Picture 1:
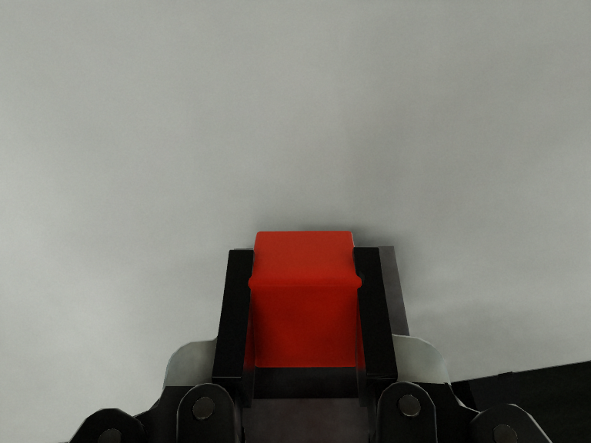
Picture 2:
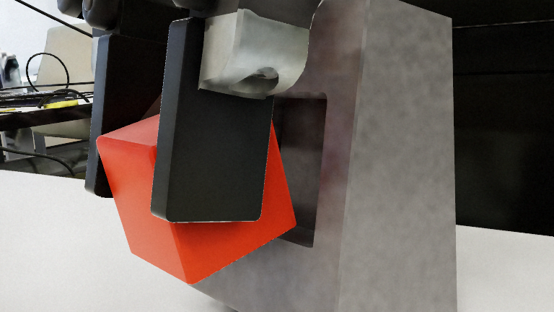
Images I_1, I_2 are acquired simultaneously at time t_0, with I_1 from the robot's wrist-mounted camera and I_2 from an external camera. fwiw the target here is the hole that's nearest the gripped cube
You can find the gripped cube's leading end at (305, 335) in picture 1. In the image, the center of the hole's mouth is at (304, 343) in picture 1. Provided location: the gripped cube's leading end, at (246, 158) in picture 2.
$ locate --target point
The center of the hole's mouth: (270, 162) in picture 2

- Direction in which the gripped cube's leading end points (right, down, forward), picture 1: [0.02, 0.90, 0.43]
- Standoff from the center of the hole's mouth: 7.2 mm

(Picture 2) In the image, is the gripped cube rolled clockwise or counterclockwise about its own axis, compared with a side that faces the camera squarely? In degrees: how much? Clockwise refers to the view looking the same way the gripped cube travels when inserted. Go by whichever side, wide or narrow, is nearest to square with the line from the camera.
Clockwise, 19 degrees

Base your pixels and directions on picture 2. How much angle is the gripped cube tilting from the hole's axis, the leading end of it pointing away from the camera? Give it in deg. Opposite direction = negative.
-2

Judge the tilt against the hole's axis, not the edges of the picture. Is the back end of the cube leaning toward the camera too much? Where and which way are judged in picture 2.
No
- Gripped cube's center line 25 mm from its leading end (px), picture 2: (155, 199)
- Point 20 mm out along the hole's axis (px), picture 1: (303, 313)
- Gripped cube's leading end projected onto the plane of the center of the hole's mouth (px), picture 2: (270, 160)
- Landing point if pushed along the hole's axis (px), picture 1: (305, 345)

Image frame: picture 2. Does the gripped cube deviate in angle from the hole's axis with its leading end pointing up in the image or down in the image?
Up

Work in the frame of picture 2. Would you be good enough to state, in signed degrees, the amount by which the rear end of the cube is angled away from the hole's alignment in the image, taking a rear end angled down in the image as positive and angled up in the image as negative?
+23°
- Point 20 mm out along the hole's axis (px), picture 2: (201, 159)
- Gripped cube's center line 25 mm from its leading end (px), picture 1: (304, 266)

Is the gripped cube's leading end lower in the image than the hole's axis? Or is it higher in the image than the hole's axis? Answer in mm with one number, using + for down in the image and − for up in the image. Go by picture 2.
-0.7
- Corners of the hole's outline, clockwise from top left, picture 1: (253, 297), (355, 295), (366, 398), (245, 399)
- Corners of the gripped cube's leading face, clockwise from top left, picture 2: (198, 98), (270, 101), (299, 225), (227, 204)
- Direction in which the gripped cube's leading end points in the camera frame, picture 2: [0.76, -0.35, 0.55]

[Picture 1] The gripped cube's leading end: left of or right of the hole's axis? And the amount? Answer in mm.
Right, 0.3 mm

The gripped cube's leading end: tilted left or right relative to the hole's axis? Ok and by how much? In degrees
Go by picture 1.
Left, 1 degree

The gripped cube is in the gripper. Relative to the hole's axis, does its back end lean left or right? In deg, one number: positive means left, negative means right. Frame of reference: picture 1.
-1
